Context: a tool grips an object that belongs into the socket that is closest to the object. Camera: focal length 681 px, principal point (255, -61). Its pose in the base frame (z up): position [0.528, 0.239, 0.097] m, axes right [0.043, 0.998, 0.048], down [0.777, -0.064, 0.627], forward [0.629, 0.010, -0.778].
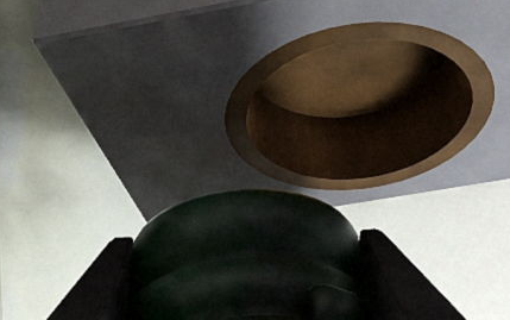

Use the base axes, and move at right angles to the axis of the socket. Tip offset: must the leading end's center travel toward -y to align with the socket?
No
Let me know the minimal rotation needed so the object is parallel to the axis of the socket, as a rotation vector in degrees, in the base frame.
[0, 0, 0]
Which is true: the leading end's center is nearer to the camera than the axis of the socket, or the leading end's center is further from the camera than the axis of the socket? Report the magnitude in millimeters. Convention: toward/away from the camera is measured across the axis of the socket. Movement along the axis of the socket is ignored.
Further, 10.4 mm
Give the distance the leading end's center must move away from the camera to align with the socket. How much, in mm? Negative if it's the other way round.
-10.4
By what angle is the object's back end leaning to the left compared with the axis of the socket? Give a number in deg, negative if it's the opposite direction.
0
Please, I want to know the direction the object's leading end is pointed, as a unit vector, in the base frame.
[0.01, -0.01, -1.00]
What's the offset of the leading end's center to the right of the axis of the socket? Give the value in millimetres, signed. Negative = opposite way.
-19.9
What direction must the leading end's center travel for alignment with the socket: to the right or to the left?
Right
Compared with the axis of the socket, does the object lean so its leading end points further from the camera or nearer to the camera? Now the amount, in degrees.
0°
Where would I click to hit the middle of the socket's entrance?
(359, 116)
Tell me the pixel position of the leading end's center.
(245, 249)
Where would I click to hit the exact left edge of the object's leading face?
(133, 261)
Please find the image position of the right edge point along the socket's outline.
(472, 104)
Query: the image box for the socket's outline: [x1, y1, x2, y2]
[247, 39, 472, 179]
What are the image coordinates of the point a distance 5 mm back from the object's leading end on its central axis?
(246, 282)
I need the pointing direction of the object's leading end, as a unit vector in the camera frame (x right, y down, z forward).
[-0.05, -0.62, 0.78]
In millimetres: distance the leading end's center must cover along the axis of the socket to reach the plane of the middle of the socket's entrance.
14.3 mm
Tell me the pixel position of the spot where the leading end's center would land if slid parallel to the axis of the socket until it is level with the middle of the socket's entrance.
(242, 166)
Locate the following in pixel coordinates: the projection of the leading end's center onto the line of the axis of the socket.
(375, 200)
